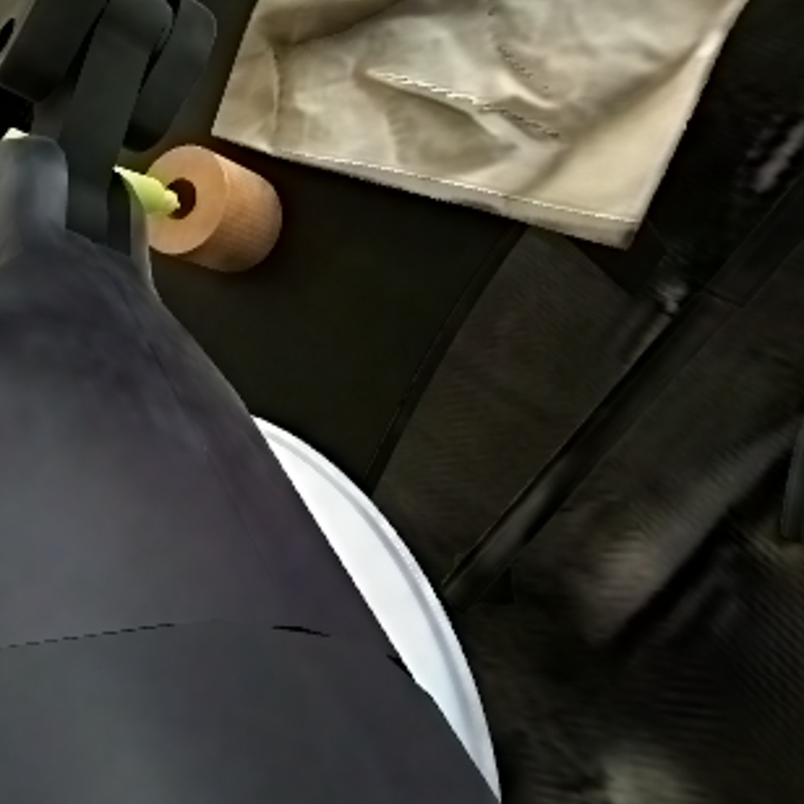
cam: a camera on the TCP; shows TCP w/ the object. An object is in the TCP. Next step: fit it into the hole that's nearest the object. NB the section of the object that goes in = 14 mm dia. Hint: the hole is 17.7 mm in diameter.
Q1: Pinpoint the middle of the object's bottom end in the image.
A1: x=178, y=206
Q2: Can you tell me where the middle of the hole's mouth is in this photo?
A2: x=178, y=199
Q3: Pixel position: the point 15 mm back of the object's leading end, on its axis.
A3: x=155, y=198
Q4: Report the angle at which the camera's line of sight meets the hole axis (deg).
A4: 40
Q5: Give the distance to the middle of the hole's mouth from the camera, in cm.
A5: 27.3 cm
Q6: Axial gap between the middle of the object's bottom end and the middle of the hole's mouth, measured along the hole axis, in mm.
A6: 1.6 mm
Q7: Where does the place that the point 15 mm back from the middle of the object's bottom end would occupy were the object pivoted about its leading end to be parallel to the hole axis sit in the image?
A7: x=155, y=197
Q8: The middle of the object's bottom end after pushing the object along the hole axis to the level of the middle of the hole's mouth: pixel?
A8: x=181, y=207
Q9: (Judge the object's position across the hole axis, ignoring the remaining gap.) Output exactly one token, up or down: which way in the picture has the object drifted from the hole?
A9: down
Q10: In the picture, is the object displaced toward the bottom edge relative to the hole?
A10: Yes
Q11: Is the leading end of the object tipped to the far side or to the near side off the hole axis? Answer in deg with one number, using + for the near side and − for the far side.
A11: -1
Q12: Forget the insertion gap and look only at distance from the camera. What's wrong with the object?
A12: Too close to the camera.
